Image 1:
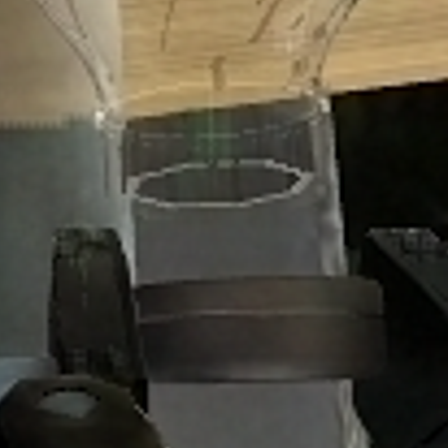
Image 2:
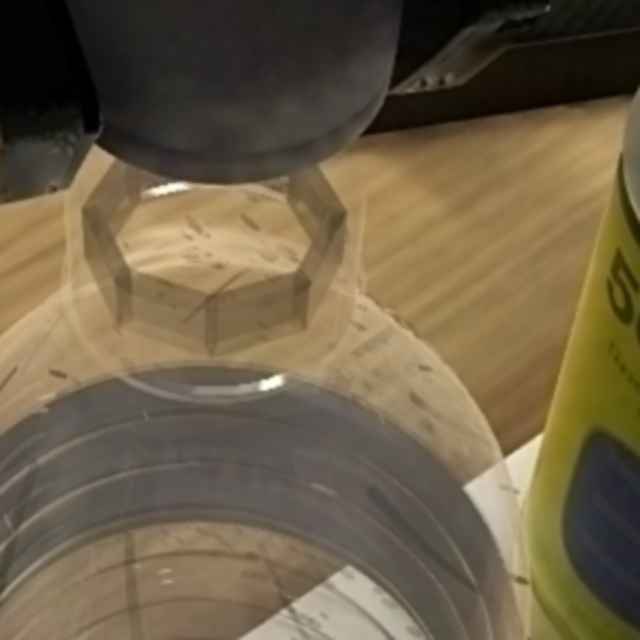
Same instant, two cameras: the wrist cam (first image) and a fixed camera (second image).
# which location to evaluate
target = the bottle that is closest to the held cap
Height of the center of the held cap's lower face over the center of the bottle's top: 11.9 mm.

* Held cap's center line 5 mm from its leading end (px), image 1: (252,335)
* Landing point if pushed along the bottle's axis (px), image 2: (214,170)
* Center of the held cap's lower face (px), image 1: (249,286)
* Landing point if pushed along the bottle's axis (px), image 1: (239,175)
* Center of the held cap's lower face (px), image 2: (216,57)
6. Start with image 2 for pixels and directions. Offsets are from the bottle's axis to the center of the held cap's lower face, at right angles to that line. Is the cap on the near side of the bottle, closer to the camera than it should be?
No
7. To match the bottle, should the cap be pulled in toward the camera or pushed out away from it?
Pulled in
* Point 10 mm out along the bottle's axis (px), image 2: (215,116)
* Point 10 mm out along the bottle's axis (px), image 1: (224,276)
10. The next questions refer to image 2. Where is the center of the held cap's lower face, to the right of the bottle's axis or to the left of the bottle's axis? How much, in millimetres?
0.0 mm
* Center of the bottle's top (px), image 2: (213,210)
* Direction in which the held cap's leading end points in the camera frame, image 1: [-0.02, -0.97, 0.25]
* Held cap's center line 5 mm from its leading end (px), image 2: (220,9)
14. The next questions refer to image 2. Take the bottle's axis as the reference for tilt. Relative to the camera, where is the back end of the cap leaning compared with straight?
Toward the camera
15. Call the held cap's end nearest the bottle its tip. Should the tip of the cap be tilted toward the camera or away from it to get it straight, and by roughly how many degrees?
Toward the camera, 6°
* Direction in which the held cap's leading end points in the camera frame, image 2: [0.03, 0.58, 0.81]
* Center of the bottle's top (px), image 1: (216,185)
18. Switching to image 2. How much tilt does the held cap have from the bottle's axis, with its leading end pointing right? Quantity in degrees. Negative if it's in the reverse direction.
-2
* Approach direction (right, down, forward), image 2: [0.06, 0.67, 0.74]
